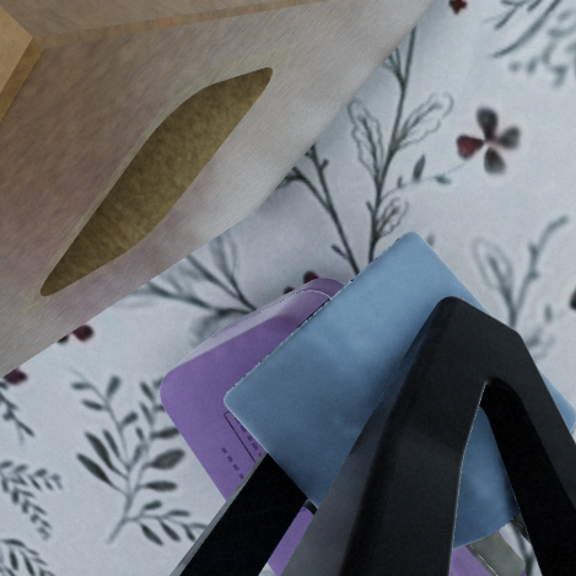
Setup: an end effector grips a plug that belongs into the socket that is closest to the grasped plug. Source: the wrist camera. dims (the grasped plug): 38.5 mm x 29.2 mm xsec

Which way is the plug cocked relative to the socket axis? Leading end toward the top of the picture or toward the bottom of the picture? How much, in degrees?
4 deg up
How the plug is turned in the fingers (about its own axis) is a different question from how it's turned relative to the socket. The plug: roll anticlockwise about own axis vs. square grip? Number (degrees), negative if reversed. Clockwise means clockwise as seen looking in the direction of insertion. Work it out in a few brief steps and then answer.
Across its leading end, its midline runs from (255, 364) to (361, 269)
Square in the fingers, that would run from (260, 359) to (356, 274)
So it's rolled about 7° anticlockwise
Answer: 7
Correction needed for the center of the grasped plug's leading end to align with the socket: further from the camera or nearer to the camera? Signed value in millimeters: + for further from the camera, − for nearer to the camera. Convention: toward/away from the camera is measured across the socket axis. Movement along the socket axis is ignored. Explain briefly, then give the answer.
Leading end at (312, 313), socket at (159, 182)
Gap along the axis ≈ 27.4 mm
Pushed straight in, it lands at (188, 192)
Its miss has a component of 27.4 px further from the camera
Scale that way ≈ 1.43 px/mm
Offset = 27.4 / 1.43 = 19.2 mm
Answer: -19.2
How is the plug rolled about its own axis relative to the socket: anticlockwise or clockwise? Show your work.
Across its leading end, its midline runs from (255, 364) to (361, 269)
Matched to the socket, that would run from (272, 349) to (345, 284)
So it's rolled about 19° anticlockwise
Answer: Anticlockwise
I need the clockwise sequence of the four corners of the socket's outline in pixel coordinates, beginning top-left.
(179, 94), (288, 60), (145, 241), (22, 312)
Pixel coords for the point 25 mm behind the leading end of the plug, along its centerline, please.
(417, 430)
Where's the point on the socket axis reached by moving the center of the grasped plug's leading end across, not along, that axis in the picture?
(304, 324)
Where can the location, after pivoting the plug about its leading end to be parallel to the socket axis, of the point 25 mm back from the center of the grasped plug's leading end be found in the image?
(424, 423)
